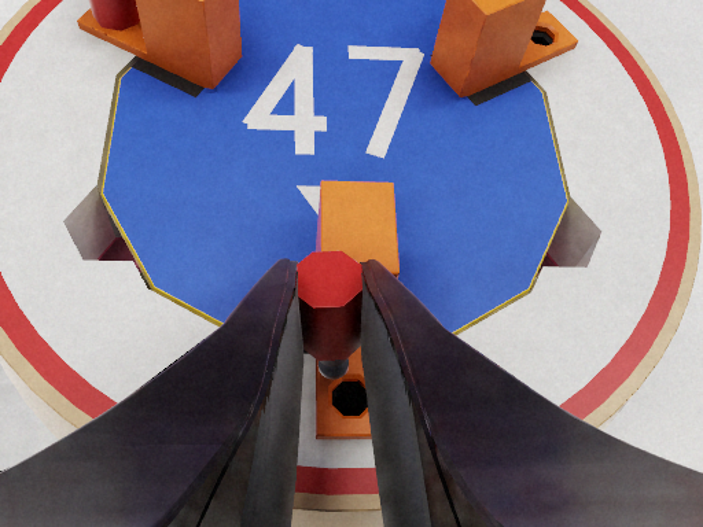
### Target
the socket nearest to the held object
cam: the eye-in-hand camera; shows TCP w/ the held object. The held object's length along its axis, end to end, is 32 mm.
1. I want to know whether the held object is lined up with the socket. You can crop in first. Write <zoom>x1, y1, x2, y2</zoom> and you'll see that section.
<zoom>230, 260, 440, 470</zoom>
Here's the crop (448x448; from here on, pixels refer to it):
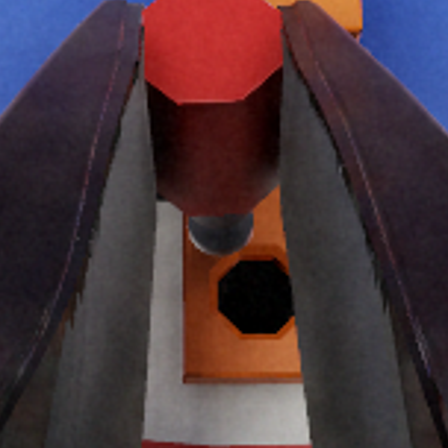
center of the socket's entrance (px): [257, 291]
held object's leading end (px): [222, 246]
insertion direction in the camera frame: [-0.09, 0.49, 0.87]
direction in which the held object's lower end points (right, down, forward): [0.02, 0.63, 0.77]
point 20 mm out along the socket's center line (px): [280, 211]
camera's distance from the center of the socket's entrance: 14.2 cm
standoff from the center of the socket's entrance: 1.2 mm
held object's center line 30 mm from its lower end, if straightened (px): [250, 107]
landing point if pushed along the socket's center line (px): [221, 251]
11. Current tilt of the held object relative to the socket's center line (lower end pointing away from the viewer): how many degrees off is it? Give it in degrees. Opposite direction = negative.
-8.2
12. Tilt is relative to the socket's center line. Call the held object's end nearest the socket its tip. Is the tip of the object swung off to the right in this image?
Yes.
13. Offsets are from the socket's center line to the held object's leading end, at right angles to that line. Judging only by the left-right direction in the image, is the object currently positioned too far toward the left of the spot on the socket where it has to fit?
Yes
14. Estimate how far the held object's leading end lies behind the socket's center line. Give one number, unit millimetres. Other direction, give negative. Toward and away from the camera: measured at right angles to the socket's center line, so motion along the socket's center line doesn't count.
+3.0
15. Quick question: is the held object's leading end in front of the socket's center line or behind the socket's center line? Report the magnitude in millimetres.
behind, 3.0 mm
